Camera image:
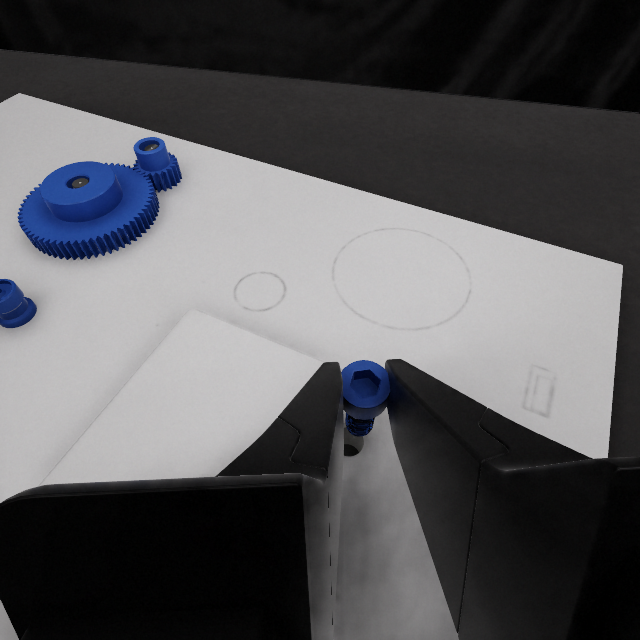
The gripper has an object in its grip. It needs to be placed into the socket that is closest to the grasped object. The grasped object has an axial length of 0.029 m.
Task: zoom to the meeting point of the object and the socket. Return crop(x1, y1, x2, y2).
crop(290, 350, 420, 480)
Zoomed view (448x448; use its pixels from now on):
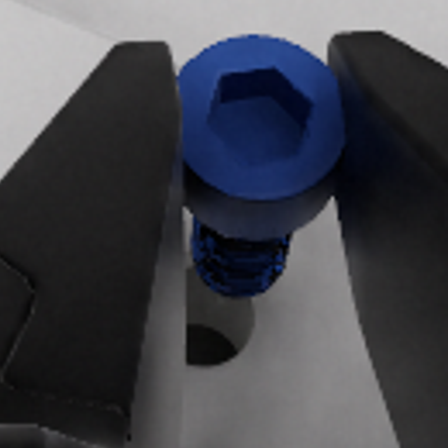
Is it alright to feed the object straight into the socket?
Not yet. Swing the object's upper end 4 degrees to the far side, pivoting on its lower end. Shift the object 2.3 mm left and 4.1 mm to the near side. Then push it straight in.
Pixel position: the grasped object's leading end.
(238, 251)
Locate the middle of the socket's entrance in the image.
(202, 315)
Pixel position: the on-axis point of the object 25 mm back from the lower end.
(255, 133)
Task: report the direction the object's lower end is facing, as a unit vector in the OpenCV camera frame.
[0.03, 0.55, 0.84]
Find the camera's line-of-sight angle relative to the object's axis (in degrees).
20 degrees
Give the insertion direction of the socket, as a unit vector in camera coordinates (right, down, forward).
[0.01, 0.60, 0.80]
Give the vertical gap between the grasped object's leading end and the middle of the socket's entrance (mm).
5.5 mm
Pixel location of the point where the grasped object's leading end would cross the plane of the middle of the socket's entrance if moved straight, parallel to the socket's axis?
(234, 276)
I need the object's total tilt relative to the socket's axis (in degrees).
4 degrees
